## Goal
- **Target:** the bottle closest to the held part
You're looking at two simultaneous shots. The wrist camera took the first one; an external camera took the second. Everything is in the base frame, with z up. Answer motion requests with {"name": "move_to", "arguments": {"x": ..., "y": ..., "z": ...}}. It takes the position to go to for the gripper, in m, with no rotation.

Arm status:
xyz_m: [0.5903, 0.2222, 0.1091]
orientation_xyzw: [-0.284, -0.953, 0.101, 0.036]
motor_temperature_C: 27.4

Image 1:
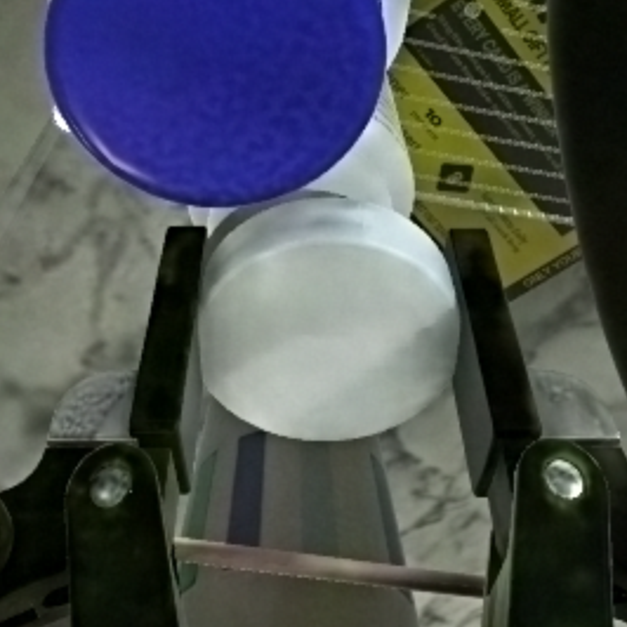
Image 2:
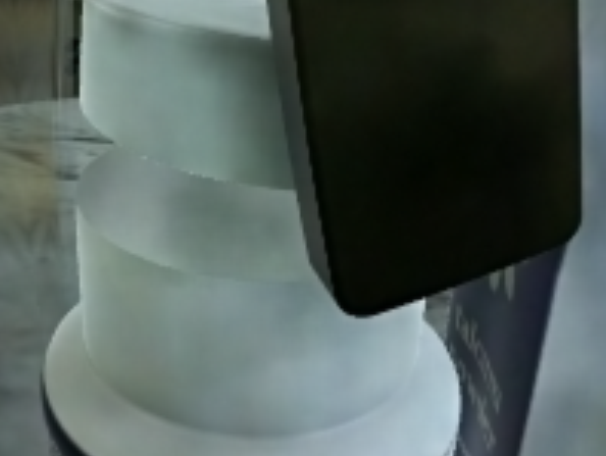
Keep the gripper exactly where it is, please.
{"name": "move_to", "arguments": {"x": 0.5903, "y": 0.2222, "z": 0.1091}}
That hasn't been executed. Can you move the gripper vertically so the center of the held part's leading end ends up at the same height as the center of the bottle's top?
{"name": "move_to", "arguments": {"x": 0.5903, "y": 0.2222, "z": 0.0979}}
